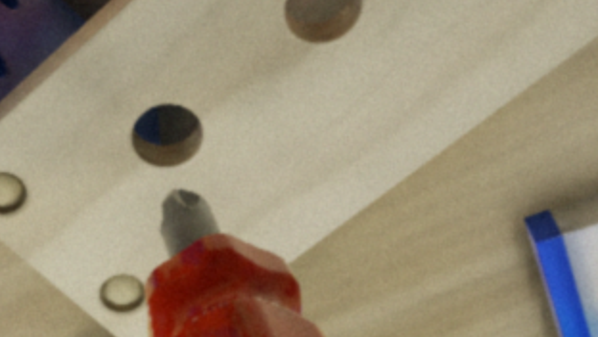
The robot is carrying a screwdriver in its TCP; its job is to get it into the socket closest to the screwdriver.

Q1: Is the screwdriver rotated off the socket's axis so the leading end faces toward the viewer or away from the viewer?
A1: away
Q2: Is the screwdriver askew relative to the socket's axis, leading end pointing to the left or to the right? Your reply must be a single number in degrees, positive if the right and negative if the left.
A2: -5
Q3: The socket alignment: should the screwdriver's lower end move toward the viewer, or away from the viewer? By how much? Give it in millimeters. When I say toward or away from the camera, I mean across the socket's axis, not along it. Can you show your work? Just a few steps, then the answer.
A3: Leading end at (177, 197), socket at (167, 136)
Gap along the axis ≈ 21.5 mm
Pushed straight in, it lands at (171, 144)
Its miss has a component of 8.2 px away from the viewer
Scale that way ≈ 4.22 px/mm
Offset = 8.2 / 4.22 = 1.9 mm
So: toward, 1.9 mm
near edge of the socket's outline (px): (164, 104)
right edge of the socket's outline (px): (202, 132)
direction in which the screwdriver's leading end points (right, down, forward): [-0.02, -0.41, 0.91]
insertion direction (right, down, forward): [0.04, -0.60, 0.80]
